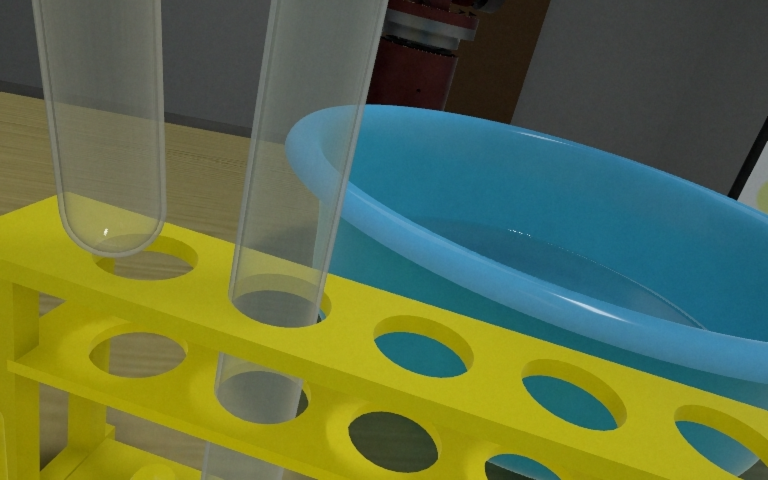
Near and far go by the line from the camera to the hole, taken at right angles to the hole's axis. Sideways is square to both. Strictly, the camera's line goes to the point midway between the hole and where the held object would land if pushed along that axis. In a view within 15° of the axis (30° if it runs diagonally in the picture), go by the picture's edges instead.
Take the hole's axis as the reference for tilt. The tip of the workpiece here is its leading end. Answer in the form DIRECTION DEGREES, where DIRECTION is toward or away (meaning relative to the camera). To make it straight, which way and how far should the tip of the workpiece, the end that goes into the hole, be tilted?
toward 3

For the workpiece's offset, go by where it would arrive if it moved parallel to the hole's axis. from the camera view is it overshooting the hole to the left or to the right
to the left

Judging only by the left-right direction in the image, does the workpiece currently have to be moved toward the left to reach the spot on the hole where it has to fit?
No

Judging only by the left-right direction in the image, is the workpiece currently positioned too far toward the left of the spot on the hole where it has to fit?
Yes

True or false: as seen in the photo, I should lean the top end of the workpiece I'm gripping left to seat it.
False

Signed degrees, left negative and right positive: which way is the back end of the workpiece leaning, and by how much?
-6°

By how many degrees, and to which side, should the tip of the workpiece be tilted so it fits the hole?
6° to the left

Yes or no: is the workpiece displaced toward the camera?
Yes

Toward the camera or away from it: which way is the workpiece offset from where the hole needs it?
Toward
